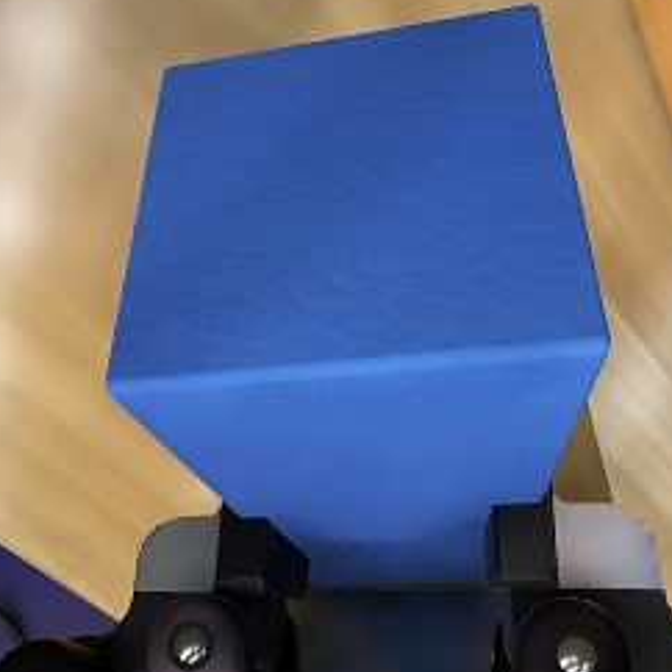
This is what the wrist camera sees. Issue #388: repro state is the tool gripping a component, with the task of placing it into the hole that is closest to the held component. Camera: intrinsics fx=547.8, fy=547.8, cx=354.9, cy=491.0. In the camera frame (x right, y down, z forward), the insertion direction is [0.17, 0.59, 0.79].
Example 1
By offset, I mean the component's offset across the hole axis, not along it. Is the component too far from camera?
No

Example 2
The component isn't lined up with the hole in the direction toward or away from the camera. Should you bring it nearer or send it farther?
Farther

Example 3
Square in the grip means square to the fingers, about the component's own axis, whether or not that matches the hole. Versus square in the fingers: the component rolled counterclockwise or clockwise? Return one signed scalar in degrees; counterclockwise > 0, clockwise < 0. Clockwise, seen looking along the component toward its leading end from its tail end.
+2

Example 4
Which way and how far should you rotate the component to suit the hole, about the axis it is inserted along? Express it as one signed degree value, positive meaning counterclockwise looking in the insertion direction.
-2°

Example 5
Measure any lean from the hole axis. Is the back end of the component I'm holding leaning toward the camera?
Yes.

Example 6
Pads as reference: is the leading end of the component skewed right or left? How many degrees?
right, 1 degree

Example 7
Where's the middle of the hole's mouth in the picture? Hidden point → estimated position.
[406, 500]

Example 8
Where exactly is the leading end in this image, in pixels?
[402, 494]

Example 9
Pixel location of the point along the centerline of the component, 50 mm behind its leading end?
[373, 352]

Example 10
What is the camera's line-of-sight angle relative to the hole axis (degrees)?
36 degrees

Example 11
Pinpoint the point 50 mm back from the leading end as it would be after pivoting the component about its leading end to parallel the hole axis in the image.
[366, 280]

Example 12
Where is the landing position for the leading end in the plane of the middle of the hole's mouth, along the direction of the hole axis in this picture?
[404, 509]

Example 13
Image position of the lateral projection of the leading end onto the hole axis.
[404, 485]
